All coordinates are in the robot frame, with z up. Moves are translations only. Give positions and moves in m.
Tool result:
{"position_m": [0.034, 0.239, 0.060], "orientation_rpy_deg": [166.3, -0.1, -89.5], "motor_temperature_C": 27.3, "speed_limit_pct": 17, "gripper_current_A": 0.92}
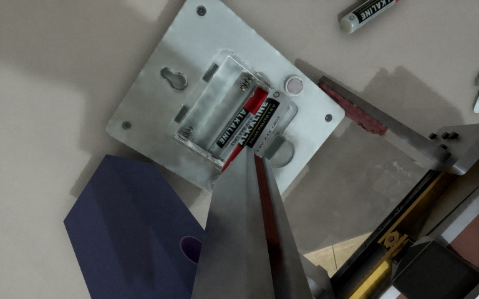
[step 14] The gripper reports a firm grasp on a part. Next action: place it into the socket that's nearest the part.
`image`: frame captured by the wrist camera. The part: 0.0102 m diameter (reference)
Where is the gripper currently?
[0.034, 0.239, 0.060]
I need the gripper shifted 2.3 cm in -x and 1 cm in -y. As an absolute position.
[0.011, 0.229, 0.060]
